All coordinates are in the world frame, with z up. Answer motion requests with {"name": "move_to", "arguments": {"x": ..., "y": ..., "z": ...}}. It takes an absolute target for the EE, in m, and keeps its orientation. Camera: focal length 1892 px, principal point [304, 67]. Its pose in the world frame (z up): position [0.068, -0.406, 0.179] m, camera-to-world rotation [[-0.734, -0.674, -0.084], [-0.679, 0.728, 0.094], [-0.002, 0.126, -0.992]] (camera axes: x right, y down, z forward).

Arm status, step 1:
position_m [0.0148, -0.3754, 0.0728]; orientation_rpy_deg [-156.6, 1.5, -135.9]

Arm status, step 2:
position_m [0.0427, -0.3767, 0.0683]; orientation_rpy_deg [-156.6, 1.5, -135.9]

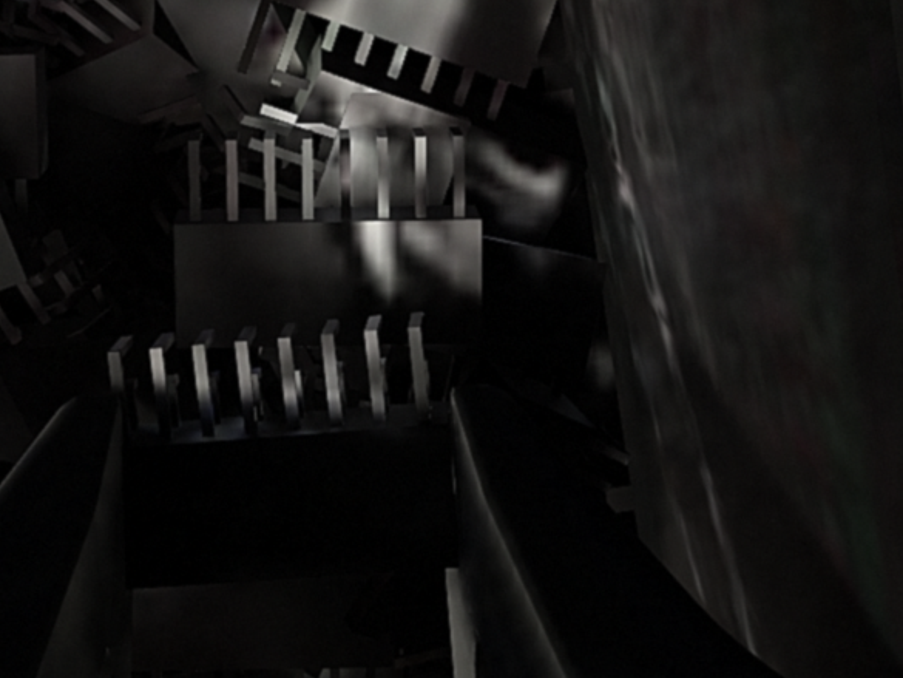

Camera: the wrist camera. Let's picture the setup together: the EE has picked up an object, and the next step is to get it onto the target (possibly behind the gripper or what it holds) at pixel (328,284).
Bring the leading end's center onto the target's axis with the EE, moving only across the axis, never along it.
{"name": "move_to", "arguments": {"x": 0.0448, "y": -0.3833, "z": 0.0683}}
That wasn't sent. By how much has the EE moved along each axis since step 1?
[0.0279, -0.0013, -0.0045]
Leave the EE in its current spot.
{"name": "move_to", "arguments": {"x": 0.0427, "y": -0.3767, "z": 0.0683}}
